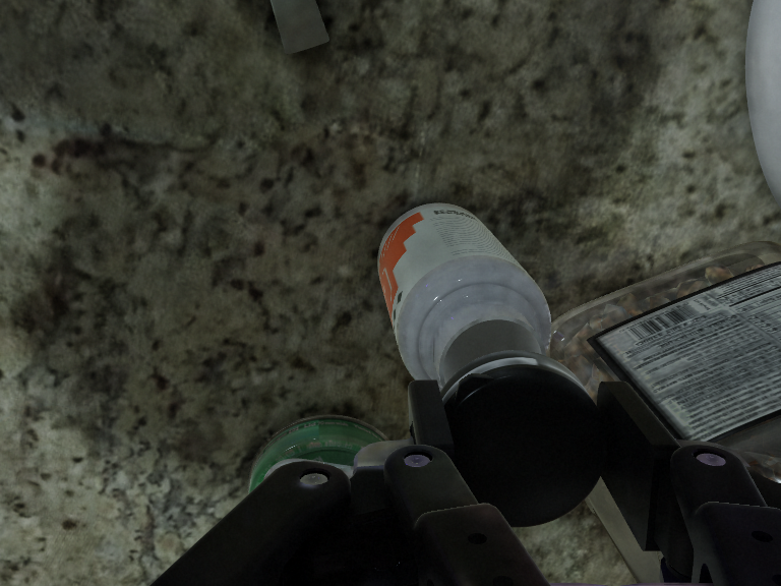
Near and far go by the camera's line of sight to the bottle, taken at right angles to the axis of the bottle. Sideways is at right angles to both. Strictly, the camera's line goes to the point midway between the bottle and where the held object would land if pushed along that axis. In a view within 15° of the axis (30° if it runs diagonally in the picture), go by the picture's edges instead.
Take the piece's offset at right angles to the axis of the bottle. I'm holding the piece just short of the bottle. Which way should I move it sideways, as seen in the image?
Right.
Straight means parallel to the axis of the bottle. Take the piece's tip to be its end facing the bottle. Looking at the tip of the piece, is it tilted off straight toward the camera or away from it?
Away
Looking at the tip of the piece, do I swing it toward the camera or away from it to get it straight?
Toward
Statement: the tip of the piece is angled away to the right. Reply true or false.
true
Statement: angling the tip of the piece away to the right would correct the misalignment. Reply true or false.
false
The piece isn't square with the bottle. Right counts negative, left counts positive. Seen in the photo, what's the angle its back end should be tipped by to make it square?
-3°
